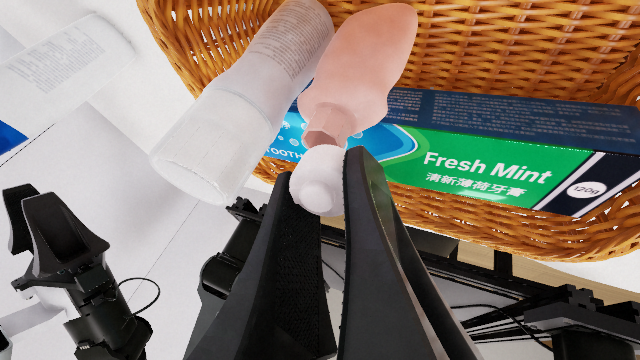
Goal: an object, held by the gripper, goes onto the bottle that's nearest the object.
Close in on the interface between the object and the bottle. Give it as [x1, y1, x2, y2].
[270, 70, 410, 210]
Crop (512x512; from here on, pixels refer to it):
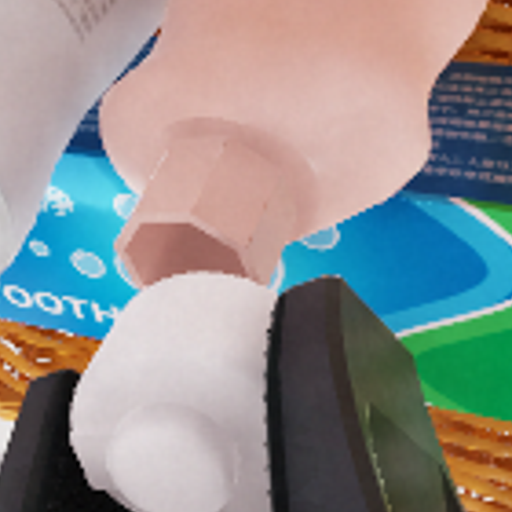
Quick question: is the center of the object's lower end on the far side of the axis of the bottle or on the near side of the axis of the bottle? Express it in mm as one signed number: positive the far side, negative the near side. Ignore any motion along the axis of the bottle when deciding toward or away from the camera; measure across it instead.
-6
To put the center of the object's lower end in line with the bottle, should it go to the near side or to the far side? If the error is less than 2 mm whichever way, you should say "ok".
Far side
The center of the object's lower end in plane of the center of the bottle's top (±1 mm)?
No
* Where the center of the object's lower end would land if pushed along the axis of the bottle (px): (263, 270)
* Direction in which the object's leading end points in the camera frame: [0.27, -0.60, 0.75]
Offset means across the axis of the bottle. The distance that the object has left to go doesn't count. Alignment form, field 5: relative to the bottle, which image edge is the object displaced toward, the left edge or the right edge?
Right edge
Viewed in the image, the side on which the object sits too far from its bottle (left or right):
Right
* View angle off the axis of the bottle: 54°
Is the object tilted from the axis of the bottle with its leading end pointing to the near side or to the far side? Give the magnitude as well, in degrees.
Far side, 20°
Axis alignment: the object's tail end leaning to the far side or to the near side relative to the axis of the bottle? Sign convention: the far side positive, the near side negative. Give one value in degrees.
-20
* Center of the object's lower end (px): (221, 368)
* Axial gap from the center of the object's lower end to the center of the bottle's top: 15 mm
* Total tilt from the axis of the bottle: 20°
